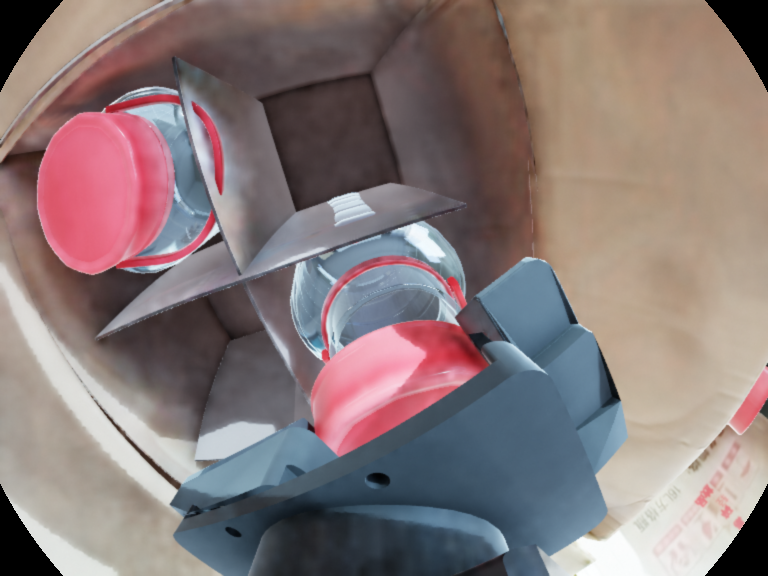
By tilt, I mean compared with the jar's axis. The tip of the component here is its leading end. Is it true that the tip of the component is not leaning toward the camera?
No
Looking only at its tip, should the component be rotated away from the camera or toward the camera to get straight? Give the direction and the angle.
Away from the camera, 4°
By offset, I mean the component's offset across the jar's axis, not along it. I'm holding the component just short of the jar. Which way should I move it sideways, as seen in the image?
Right.
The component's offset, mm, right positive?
-9 mm
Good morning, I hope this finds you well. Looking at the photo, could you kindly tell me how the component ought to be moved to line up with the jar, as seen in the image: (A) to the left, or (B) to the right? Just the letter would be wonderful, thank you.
B
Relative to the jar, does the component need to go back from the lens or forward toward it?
Forward toward the lens, 3 mm.
